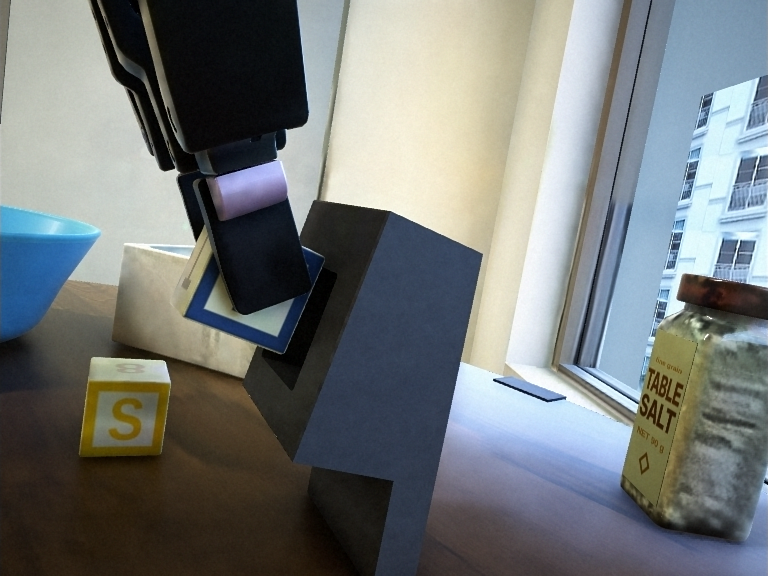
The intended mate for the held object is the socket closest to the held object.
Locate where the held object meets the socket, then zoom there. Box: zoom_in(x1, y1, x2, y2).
zoom_in(110, 170, 430, 490)
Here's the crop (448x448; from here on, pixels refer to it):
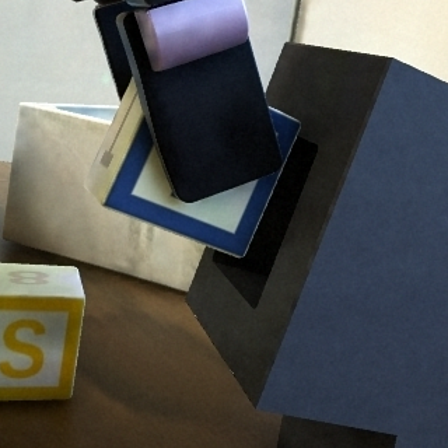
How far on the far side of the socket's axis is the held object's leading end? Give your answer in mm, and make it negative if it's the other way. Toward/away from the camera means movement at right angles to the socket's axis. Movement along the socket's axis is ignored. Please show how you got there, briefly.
Leading end at (252, 182), socket at (260, 208)
Gap along the axis ≈ 3.0 mm
Pushed straight in, it lands at (264, 186)
Its miss has a component of 3.3 px to the far side
Scale that way ≈ 1.66 px/mm
Offset = 3.3 / 1.66 = 2.0 mm
Final answer: +2.0
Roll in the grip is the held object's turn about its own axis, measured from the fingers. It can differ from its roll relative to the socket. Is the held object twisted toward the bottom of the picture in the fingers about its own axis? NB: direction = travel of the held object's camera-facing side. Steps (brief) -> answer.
Across its leading end, its midline runs from (223, 246) to (279, 118)
Square in the fingers, that would run from (222, 245) to (281, 119)
So it's rolled about 5° toward the top of the picture
Final answer: No
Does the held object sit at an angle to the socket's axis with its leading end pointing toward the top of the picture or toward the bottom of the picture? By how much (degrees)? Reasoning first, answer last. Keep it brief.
Leading end at (252, 182)
20 mm back along its center line: (167, 146)
If it were straight, that would be at (165, 153)
The difference has a component of 7.5 px toward the top of the picture
At about 4.83 px/mm, that's 7.5 / 4.83 = 1.6 mm
Its tail end leans asin(1.6 / 20) = 5° that way, so its leading end points toward the bottom of the picture
Final answer: 5° down
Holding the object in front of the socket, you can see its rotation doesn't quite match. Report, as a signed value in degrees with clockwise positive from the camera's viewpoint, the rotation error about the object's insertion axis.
-5 degrees
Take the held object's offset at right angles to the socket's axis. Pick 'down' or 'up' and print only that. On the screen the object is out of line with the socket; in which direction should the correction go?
down
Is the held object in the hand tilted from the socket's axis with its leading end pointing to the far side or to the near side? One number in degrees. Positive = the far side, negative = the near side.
-1
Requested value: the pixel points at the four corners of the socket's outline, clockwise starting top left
(265, 121), (319, 145), (255, 311), (211, 259)
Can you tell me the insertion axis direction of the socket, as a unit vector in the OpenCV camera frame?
[0.82, 0.31, 0.48]
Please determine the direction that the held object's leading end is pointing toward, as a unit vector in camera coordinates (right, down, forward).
[0.80, 0.39, 0.46]
